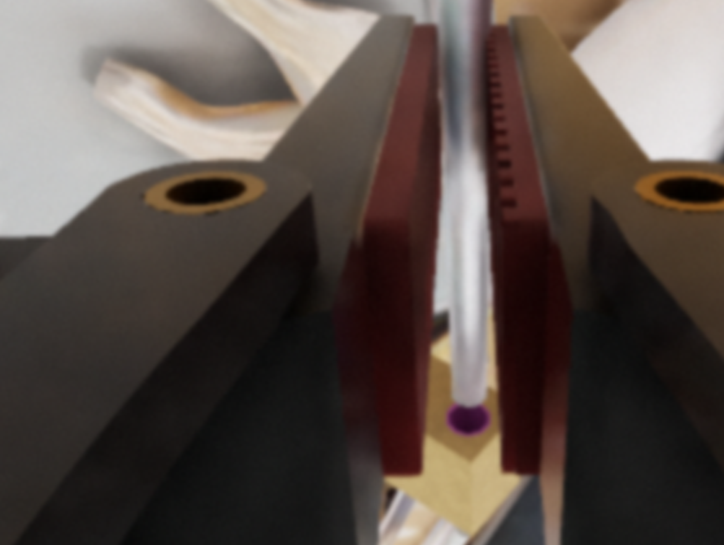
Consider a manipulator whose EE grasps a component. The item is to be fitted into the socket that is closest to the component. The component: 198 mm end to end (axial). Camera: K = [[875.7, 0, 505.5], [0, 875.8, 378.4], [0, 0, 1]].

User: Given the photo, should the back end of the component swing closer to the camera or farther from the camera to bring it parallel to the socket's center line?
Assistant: farther

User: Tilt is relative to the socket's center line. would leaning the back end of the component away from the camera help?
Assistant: yes

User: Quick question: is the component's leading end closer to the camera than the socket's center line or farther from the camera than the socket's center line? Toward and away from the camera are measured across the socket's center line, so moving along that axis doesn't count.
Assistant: closer

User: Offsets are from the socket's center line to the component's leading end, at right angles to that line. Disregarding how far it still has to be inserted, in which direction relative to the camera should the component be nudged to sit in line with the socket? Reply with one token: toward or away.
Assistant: away

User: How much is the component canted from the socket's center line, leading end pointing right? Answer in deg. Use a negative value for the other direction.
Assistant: 0

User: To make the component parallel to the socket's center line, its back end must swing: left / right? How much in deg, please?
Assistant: 0°

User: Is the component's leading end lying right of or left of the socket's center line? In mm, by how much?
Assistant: 0.3 mm right
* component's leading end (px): [469, 393]
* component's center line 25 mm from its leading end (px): [468, 310]
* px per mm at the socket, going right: 4.8
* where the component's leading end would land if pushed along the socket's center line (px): [469, 426]
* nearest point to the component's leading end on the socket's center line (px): [467, 384]
